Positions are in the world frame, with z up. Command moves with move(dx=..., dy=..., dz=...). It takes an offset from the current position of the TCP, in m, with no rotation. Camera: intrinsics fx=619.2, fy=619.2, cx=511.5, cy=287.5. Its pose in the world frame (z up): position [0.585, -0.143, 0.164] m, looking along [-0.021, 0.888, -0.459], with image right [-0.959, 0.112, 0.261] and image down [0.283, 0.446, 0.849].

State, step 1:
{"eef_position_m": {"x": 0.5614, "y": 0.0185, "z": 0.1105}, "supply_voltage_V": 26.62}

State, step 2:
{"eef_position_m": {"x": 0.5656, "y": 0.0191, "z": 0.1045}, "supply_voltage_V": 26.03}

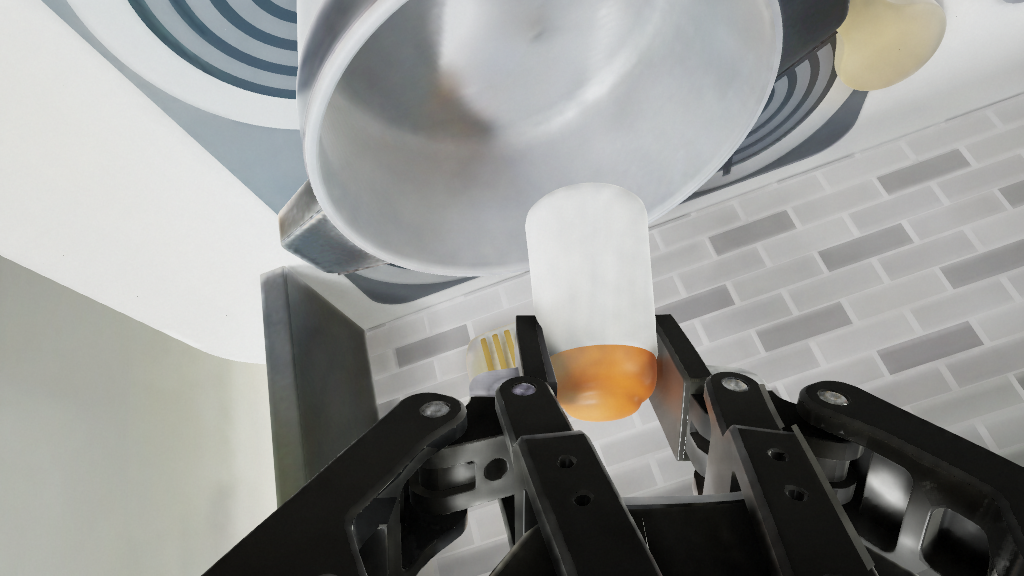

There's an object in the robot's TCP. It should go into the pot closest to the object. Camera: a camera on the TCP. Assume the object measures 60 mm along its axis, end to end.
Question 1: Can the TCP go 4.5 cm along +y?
move(dx=0.0000, dy=0.0450, dz=0.0000)
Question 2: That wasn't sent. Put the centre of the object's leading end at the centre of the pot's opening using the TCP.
move(dx=0.0063, dy=-0.0221, dz=-0.0076)
